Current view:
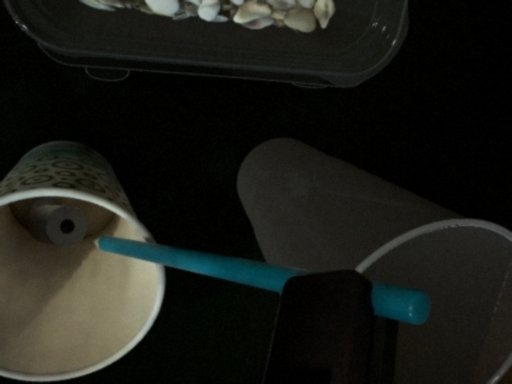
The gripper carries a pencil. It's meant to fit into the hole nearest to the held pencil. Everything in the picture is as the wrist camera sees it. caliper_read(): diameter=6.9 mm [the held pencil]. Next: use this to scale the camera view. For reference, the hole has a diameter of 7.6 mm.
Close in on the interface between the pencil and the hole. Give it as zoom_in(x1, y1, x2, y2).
zoom_in(40, 200, 140, 300)
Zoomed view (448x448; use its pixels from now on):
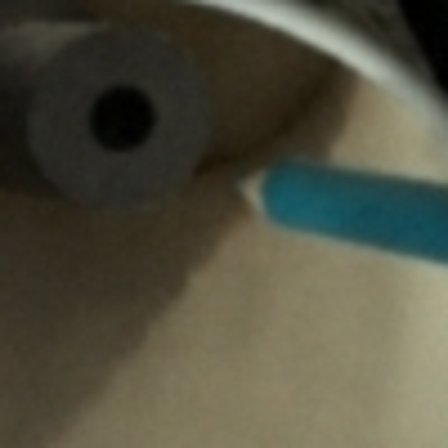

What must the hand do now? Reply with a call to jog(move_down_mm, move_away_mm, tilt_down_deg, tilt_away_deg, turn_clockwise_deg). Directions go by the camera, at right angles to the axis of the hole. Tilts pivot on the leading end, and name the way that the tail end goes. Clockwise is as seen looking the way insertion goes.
jog(-5.0, -2.0, -1, 1, 0)

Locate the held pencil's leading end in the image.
(240, 182)

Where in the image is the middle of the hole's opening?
(122, 118)

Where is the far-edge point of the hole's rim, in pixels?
(155, 123)

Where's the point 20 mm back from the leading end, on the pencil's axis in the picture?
(317, 198)

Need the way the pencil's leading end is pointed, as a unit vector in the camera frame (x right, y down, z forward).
[-0.62, 0.00, 0.79]

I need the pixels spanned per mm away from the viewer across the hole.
8.8

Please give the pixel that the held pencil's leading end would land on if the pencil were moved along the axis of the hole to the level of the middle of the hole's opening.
(131, 164)

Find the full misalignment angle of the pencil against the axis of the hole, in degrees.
1.1
